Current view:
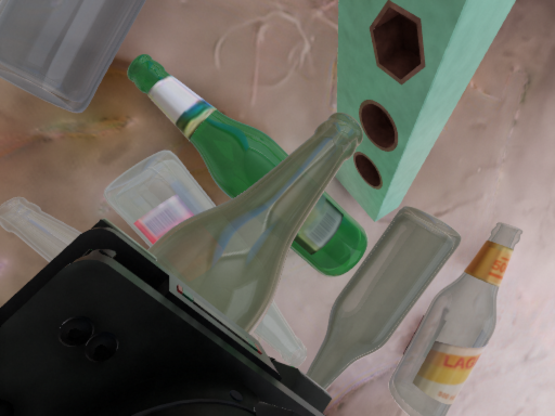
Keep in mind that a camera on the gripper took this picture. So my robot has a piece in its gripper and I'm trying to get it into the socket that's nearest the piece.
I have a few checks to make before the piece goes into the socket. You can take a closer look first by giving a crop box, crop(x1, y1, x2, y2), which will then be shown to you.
crop(160, 50, 430, 320)
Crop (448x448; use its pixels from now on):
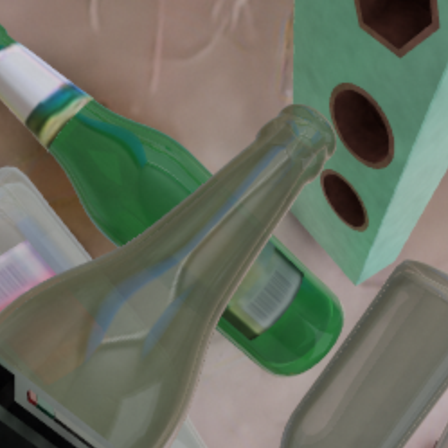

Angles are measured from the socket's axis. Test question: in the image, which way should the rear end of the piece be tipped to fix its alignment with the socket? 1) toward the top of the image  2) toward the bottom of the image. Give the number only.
1

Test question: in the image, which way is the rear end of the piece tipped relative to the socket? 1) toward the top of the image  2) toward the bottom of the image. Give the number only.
2

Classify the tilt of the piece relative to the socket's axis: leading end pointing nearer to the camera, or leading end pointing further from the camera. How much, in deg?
Further, 10.3 degrees

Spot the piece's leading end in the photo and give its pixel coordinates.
(310, 129)

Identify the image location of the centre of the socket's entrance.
(359, 127)

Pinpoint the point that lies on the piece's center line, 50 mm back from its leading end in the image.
(230, 217)

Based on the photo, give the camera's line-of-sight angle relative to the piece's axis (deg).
56.3 degrees

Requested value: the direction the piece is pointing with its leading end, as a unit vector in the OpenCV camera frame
[0.65, -0.73, 0.20]

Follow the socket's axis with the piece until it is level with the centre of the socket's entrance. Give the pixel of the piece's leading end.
(346, 106)

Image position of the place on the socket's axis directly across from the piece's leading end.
(323, 150)
